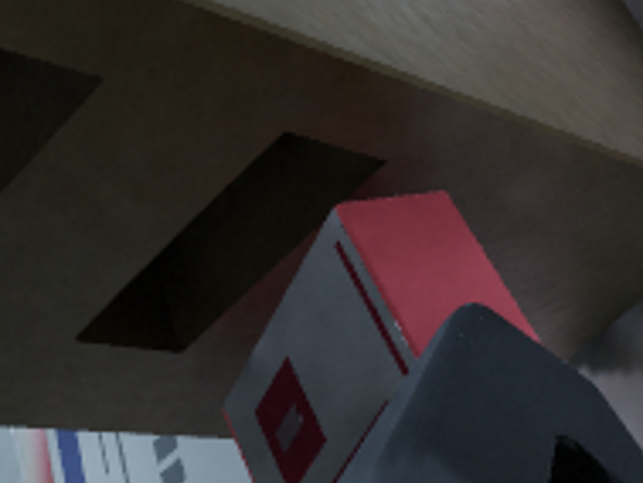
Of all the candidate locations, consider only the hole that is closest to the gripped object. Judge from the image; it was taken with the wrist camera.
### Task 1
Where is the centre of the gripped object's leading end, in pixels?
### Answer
(328, 302)
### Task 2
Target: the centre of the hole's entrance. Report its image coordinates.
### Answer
(228, 251)
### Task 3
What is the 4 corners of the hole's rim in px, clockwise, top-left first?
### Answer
(69, 340), (283, 130), (388, 160), (181, 353)
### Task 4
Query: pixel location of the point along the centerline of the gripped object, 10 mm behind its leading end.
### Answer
(375, 394)
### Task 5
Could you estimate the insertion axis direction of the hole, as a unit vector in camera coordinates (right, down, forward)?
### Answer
[-0.35, -0.67, 0.65]
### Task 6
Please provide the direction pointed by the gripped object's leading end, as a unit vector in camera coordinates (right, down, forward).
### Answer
[-0.45, -0.63, 0.63]
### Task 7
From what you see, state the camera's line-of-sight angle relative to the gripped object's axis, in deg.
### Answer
63°
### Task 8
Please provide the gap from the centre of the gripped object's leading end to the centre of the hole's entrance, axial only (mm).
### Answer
4.2 mm
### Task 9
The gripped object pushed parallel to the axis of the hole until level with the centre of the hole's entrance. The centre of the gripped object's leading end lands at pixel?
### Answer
(315, 264)
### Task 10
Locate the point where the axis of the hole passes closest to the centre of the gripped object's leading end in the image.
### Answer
(240, 291)
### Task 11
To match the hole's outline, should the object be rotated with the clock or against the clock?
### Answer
with
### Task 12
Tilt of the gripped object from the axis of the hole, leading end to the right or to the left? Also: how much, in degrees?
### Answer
Left, 6°
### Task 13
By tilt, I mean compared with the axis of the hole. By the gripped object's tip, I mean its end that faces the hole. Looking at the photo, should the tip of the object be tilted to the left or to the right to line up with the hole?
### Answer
To the right.
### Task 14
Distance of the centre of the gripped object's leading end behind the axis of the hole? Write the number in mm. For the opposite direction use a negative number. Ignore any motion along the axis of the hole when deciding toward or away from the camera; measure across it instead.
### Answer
+7.9
